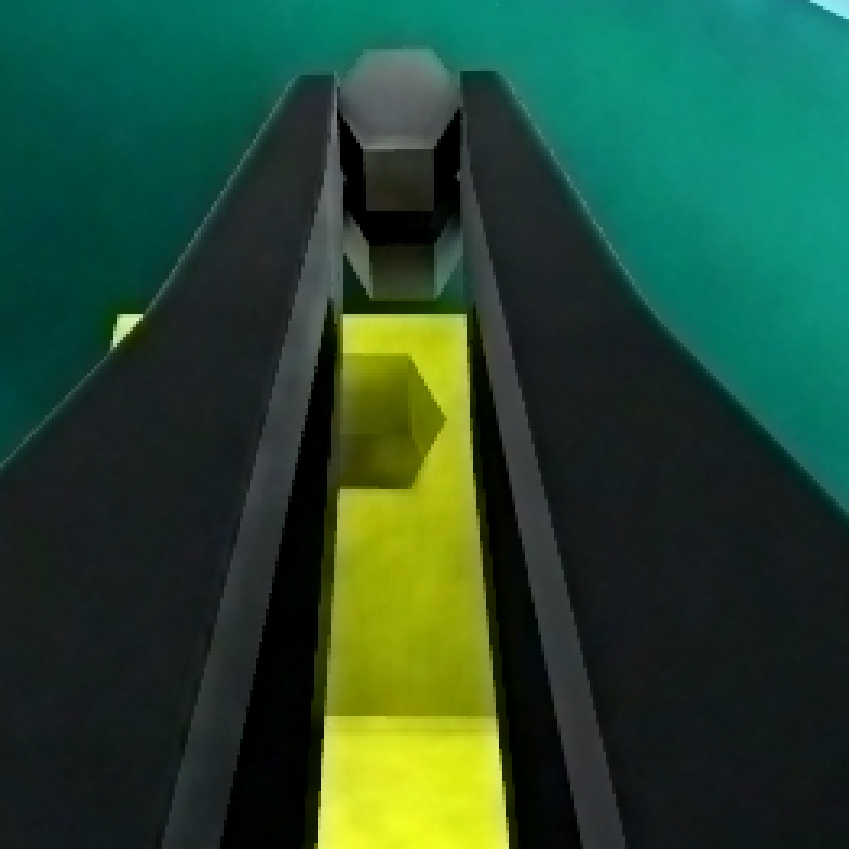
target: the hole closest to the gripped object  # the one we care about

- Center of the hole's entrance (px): x=372, y=418
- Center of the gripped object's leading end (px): x=403, y=252
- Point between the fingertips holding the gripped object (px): x=400, y=134
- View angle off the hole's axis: 32°
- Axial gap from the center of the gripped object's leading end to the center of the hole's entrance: 22.4 mm
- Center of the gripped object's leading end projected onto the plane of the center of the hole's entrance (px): x=407, y=423
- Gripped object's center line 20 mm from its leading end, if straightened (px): x=399, y=71
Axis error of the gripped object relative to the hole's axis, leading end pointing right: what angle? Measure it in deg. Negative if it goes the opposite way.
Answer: +1
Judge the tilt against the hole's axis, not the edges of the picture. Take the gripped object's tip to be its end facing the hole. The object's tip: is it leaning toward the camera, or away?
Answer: away
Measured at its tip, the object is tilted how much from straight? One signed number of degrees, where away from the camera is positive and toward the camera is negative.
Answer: +5°
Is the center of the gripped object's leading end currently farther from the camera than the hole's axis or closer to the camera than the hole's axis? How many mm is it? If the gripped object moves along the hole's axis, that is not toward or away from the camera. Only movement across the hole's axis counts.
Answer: Closer, 0.5 mm
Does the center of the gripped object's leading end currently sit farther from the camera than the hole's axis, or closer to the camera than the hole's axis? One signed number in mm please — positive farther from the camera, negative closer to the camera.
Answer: -0.5
